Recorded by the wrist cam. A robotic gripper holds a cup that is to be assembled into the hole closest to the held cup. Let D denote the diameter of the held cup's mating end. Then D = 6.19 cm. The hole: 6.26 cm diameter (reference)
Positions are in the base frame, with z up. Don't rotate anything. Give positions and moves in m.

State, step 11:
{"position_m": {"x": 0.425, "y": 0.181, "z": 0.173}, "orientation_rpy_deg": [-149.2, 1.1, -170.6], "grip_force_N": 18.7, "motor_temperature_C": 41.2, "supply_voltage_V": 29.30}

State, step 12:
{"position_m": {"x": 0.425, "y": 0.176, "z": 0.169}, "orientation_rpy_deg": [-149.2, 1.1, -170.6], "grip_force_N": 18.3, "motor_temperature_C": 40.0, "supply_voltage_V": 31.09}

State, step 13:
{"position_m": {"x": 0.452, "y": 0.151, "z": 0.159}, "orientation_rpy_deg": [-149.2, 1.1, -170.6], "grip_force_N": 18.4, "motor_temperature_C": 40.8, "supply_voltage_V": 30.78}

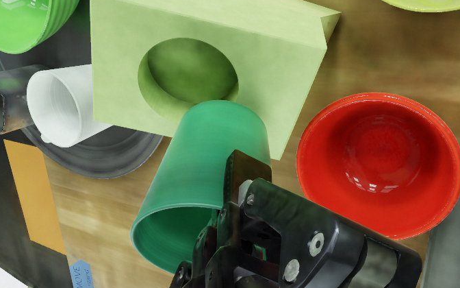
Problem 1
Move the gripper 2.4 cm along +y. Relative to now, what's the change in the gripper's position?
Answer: {"x": 0.000, "y": 0.024, "z": 0.000}

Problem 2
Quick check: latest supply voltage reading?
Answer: 30.78 V

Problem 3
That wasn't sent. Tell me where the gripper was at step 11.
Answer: {"x": 0.425, "y": 0.181, "z": 0.173}
